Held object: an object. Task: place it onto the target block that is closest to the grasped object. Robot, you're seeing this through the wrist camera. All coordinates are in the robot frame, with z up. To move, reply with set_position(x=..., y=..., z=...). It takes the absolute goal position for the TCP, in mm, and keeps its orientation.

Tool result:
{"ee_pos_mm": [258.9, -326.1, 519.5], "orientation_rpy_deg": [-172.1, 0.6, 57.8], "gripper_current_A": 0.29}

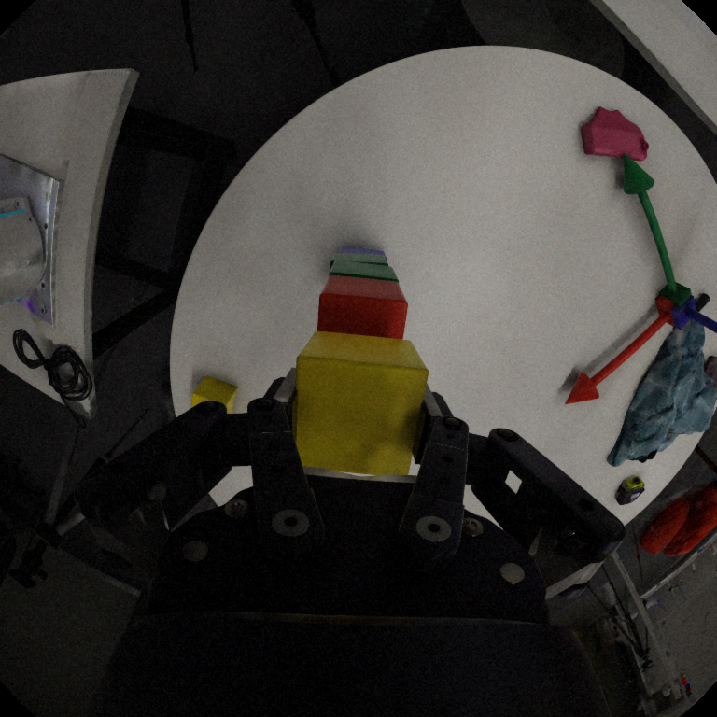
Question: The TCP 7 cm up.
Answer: set_position(x=258.9, y=-326.1, z=589.5)
